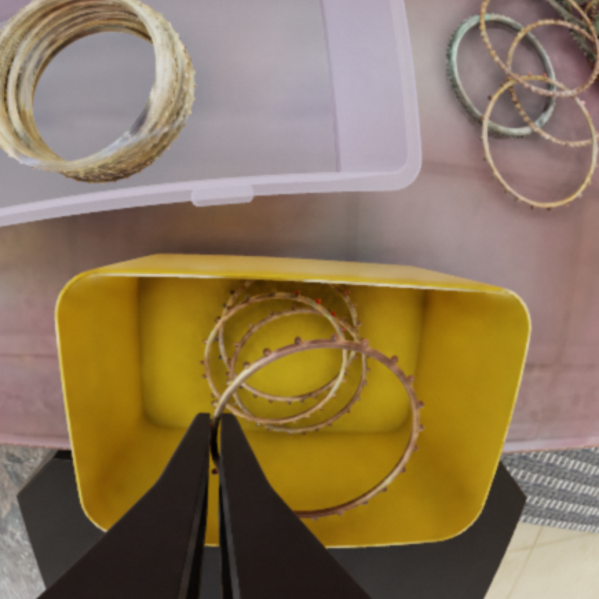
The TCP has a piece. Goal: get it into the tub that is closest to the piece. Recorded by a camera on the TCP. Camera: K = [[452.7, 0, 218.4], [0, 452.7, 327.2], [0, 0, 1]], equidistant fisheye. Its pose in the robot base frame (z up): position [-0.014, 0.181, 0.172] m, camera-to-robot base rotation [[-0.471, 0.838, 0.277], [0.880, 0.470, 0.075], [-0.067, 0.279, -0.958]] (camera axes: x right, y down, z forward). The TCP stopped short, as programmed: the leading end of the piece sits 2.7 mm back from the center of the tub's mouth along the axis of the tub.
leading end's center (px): (316, 436)
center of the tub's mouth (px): (299, 432)
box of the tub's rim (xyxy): [57, 274, 533, 534]
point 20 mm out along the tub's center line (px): (307, 476)
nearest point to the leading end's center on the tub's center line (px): (300, 437)
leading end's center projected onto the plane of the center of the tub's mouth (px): (315, 431)
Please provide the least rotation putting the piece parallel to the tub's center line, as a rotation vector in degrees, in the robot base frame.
[4, -3, 0]
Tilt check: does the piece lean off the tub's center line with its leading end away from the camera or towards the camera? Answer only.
towards
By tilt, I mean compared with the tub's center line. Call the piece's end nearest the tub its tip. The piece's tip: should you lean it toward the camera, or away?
away
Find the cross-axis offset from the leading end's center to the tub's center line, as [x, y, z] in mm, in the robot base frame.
[2.3, -3.6, 0.0]
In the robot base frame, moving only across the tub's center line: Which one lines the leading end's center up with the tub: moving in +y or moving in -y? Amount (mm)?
3.6 mm -y
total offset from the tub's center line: 4.3 mm
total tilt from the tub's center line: 5°
